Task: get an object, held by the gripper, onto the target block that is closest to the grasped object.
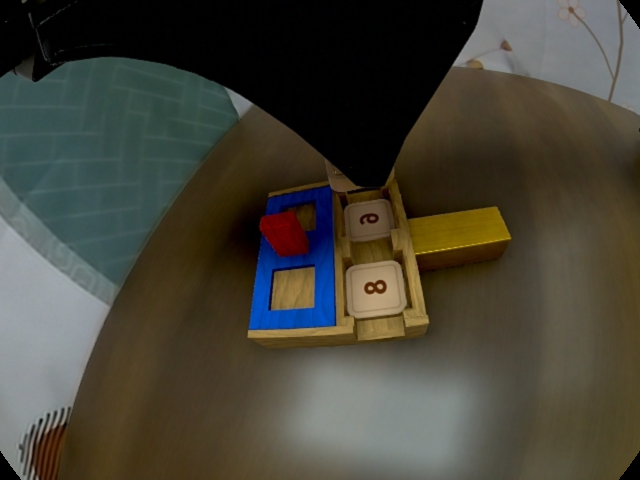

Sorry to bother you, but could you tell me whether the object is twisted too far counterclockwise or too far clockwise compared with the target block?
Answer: Counterclockwise
